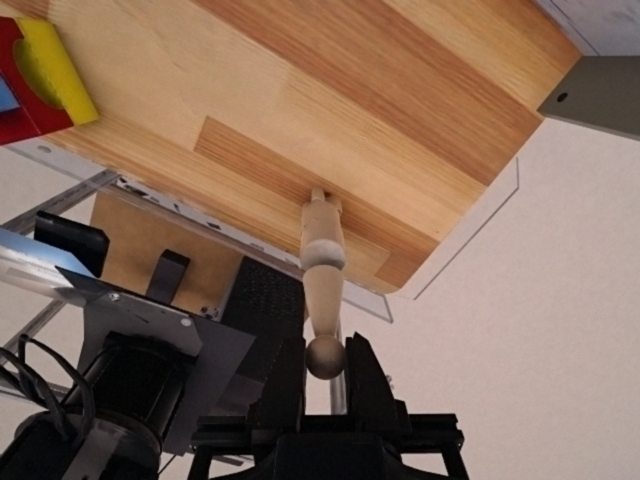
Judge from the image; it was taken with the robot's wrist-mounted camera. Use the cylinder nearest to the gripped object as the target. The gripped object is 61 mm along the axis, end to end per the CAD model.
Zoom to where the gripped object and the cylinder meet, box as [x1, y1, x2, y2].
[190, 230, 430, 470]
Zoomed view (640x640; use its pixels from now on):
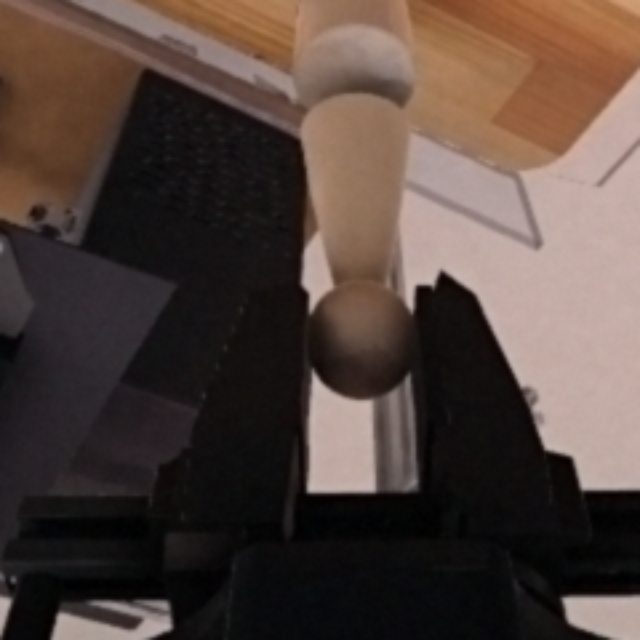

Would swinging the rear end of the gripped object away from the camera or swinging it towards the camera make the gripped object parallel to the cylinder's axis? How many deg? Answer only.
10° towards

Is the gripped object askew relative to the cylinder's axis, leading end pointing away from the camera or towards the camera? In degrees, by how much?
10° towards

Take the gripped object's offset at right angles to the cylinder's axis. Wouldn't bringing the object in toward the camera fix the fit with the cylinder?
Yes

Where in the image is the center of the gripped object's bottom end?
(355, 132)

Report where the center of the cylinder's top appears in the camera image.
(355, 80)

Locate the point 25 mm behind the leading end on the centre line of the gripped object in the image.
(358, 222)

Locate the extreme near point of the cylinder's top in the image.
(353, 25)

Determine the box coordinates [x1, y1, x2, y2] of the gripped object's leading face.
[300, 92, 410, 168]

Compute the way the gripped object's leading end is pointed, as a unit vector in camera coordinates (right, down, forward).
[-0.01, -0.64, 0.77]

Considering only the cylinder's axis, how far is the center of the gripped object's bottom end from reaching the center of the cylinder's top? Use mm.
9.5 mm

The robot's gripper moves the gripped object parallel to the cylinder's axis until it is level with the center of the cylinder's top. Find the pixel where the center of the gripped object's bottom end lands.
(355, 107)

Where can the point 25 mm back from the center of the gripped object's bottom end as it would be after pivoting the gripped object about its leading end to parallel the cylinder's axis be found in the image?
(358, 207)
